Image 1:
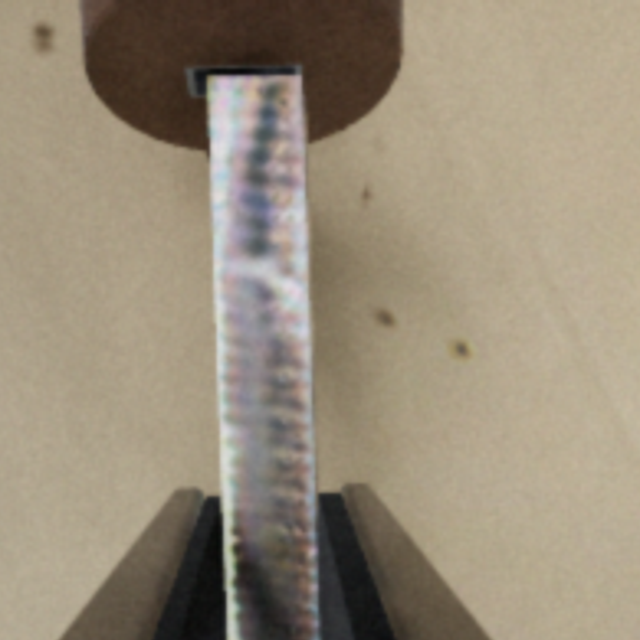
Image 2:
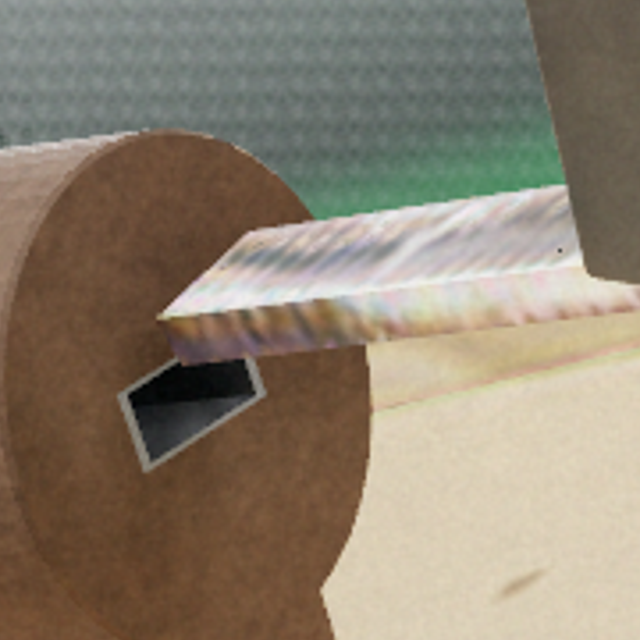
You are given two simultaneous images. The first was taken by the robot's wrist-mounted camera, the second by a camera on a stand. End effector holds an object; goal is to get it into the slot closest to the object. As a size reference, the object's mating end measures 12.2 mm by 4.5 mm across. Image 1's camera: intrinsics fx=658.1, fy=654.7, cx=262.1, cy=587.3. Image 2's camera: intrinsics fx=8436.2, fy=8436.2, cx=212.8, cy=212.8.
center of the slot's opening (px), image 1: [244, 81]
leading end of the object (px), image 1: [257, 79]
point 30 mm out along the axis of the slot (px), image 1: [251, 311]
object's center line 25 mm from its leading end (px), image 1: [262, 286]
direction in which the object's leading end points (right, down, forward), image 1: [-0.03, -0.99, -0.16]
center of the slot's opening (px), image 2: [192, 394]
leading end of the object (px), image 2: [209, 299]
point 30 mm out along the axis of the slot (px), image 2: [470, 367]
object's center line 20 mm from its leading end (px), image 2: [391, 275]
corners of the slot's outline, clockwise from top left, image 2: [126, 394], [233, 326], [257, 394], [151, 463]
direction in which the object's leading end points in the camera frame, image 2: [-0.71, 0.10, 0.70]
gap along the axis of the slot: 3.7 mm
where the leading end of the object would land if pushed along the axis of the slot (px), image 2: [175, 302]
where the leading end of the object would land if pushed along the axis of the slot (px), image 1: [256, 47]
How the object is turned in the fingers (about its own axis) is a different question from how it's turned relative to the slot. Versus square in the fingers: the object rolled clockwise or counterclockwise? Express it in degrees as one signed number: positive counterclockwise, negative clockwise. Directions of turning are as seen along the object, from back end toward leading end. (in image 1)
+10
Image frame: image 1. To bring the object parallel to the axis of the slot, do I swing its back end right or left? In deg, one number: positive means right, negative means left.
0
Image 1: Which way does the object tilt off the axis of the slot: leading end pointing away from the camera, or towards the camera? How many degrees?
1° away
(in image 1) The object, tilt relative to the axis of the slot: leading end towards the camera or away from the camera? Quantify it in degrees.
1° away
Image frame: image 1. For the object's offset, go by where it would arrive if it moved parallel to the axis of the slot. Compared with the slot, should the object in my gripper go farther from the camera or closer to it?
It should go farther from the camera.
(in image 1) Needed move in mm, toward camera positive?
-7.2 mm
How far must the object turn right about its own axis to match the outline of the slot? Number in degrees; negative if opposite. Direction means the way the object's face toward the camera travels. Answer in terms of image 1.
+12
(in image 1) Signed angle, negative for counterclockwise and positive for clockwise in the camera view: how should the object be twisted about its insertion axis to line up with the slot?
12°
